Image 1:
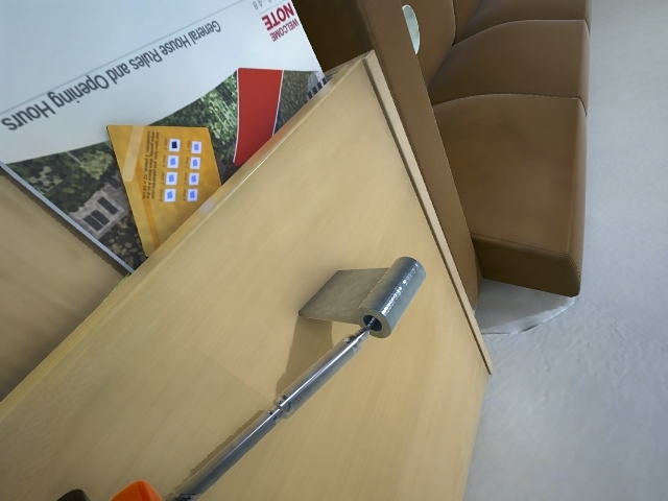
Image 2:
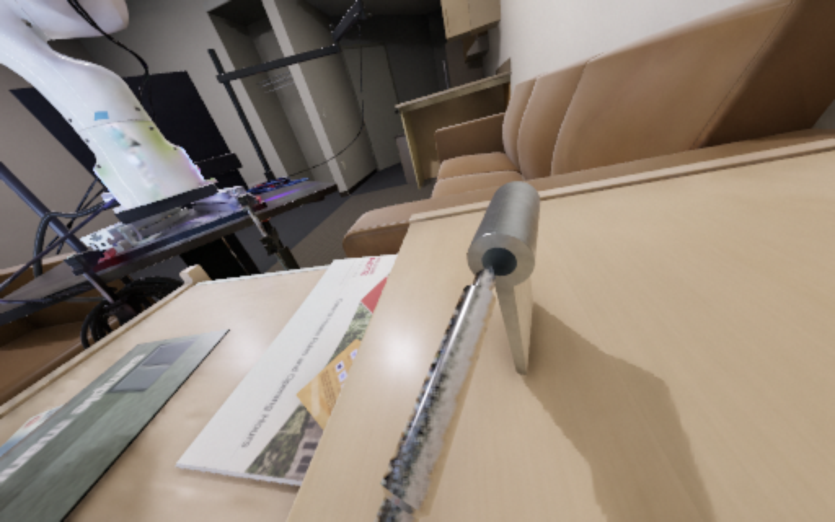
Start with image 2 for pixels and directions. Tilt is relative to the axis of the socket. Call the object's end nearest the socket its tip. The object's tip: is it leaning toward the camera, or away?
toward

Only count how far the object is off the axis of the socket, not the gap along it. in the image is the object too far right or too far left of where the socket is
too far left

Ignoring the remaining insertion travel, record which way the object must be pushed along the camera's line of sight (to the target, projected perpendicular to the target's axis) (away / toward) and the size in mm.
Away, 1.1 mm

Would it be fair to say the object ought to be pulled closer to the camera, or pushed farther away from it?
pushed

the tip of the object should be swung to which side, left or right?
left

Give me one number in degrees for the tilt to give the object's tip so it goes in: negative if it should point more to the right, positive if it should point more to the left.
+2°

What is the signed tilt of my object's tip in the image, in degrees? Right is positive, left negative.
2°
